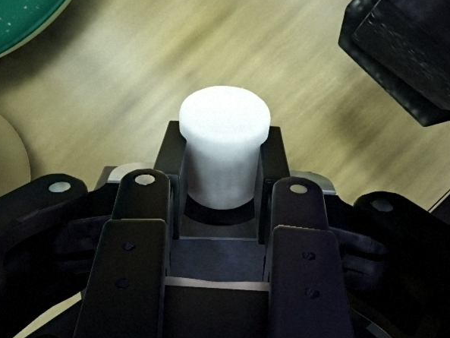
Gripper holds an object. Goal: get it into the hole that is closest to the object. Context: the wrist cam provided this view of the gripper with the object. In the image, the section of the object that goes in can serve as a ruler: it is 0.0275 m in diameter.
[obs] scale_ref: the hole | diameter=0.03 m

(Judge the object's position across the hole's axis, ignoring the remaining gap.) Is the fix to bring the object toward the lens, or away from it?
Toward the lens, 4.6 mm.
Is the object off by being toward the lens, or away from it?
Away from the lens, 4.6 mm.
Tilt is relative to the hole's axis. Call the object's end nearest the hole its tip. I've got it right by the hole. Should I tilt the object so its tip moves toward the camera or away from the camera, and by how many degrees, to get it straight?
Tip toward the camera, 16.1°
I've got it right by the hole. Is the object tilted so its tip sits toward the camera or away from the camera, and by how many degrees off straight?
Tip away from the camera, 16.1°
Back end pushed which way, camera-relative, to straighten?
Away from the camera.
